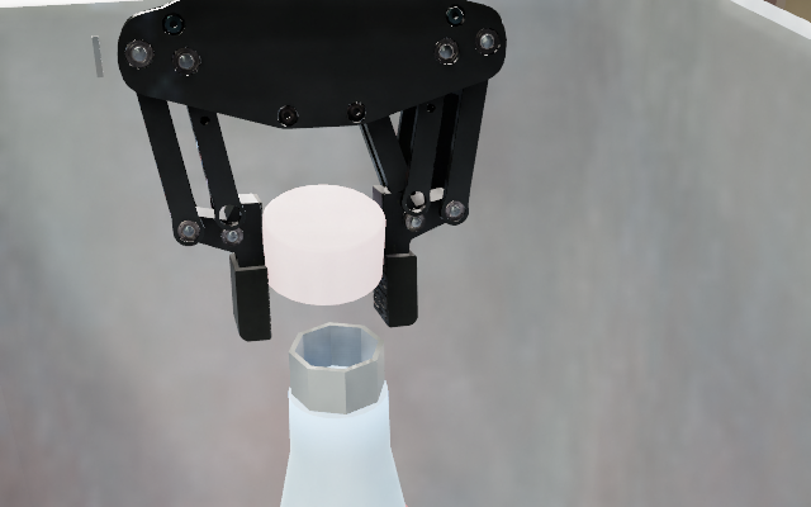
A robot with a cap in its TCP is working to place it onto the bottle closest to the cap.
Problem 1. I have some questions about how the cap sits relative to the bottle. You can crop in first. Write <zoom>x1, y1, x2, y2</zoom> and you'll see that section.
<zoom>210, 170, 470, 430</zoom>
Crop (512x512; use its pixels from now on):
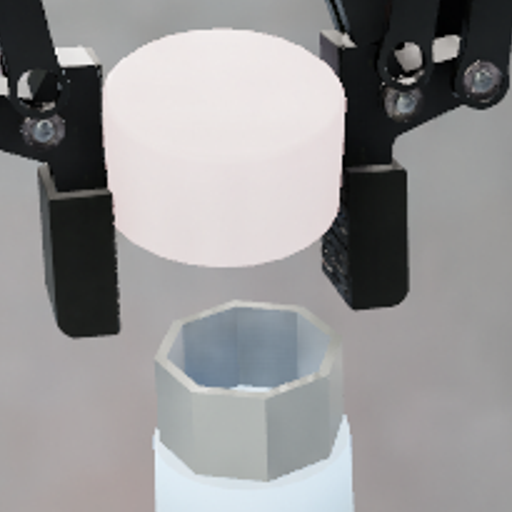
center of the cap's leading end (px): (222, 194)
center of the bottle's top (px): (249, 347)
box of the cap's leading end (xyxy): [103, 128, 339, 267]
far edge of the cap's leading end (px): (221, 127)
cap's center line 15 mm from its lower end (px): (224, 96)
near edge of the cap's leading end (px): (223, 267)
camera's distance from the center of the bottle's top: 27.8 cm
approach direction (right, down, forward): [0.00, 0.89, 0.45]
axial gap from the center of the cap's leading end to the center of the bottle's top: 20.8 mm
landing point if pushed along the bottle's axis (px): (228, 334)
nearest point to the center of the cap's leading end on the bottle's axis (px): (244, 206)

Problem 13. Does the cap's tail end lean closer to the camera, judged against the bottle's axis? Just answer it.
yes

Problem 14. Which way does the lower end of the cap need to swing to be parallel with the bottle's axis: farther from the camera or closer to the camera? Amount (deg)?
closer, 9°

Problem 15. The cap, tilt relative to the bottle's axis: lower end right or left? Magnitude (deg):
left, 3°

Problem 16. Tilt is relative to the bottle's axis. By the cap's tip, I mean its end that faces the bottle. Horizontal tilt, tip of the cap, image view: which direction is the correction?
Right

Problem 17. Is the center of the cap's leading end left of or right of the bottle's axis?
left

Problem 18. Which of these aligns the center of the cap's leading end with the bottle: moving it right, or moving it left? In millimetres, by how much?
right, 2.7 mm

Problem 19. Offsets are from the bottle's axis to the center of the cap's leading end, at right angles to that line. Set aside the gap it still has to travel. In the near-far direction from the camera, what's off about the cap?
It's too far from the camera.

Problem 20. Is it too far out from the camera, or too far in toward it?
Too far out from the camera, 3.4 mm.
